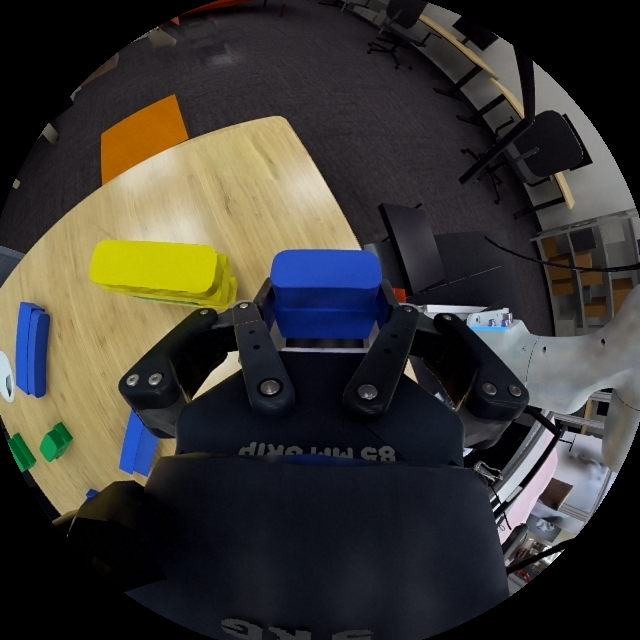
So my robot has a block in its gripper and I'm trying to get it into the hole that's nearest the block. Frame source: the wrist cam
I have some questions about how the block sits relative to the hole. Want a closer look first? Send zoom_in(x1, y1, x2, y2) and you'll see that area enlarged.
zoom_in(240, 210, 410, 380)
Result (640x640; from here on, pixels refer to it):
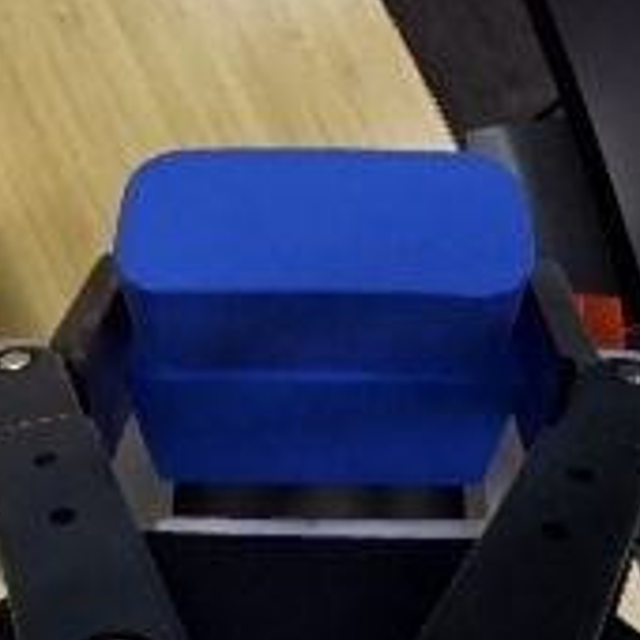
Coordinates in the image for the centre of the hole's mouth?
(320, 443)
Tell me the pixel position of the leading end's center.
(321, 411)
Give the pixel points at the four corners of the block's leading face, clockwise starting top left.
(172, 344), (473, 348), (485, 485), (156, 480)
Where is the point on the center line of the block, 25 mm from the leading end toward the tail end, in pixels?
(322, 342)
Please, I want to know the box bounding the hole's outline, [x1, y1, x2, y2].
[151, 372, 488, 520]
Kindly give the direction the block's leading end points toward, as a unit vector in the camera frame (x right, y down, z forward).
[0.02, 0.48, 0.88]
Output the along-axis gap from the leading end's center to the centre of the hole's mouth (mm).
6.2
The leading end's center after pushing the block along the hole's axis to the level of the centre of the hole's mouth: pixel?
(321, 427)
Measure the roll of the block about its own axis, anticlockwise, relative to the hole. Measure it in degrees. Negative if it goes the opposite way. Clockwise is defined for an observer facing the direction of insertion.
0
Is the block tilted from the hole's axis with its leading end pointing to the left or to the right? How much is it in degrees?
1° right
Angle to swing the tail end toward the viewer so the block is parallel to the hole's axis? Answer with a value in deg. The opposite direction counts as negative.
-3
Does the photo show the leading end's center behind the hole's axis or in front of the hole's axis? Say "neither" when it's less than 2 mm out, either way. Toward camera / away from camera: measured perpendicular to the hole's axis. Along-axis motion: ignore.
behind
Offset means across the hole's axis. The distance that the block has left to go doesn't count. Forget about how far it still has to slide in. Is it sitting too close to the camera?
No
